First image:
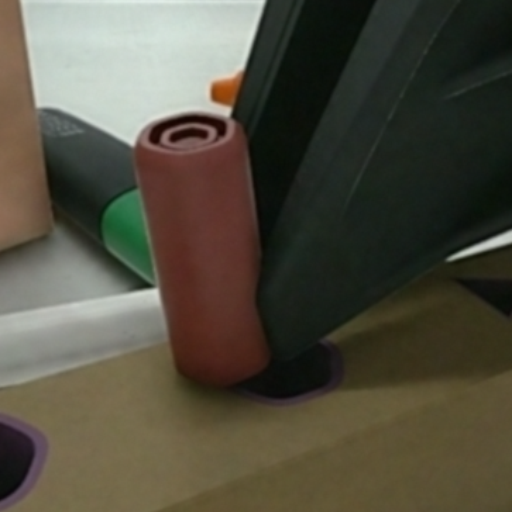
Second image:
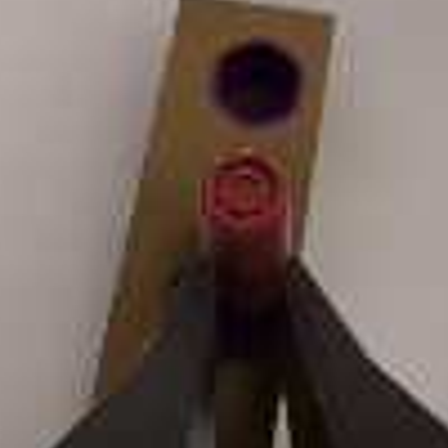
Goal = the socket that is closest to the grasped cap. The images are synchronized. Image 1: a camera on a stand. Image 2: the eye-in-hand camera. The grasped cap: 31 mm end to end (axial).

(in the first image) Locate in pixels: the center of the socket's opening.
(279, 362)

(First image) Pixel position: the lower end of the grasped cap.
(223, 353)

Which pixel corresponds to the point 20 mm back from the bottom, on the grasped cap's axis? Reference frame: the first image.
(202, 219)

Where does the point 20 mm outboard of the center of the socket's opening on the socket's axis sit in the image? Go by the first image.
(283, 222)

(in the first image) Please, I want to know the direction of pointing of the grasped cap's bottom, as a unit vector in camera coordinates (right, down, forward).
[0.04, 0.80, 0.61]

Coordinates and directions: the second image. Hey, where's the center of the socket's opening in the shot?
(216, 311)

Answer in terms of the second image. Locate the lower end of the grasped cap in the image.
(247, 273)

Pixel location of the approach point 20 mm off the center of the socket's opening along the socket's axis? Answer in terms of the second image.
(212, 283)

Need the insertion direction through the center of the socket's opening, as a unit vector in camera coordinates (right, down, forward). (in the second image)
[0.06, 0.46, 0.88]

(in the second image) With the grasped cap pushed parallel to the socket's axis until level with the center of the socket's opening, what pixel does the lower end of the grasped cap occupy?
(247, 275)

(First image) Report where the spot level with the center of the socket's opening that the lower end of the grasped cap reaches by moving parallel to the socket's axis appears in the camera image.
(223, 361)

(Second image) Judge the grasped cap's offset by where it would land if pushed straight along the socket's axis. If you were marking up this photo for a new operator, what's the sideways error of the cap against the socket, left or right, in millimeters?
Right, 4.8 mm

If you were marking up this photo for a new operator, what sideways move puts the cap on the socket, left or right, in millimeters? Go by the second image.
Left, 4.8 mm

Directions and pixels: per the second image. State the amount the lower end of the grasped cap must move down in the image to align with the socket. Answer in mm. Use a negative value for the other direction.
5.3

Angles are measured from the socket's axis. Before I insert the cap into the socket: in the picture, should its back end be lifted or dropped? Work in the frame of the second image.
Dropped

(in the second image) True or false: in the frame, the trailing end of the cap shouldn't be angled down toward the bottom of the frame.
False

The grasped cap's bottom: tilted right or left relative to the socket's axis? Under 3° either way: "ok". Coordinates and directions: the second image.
ok
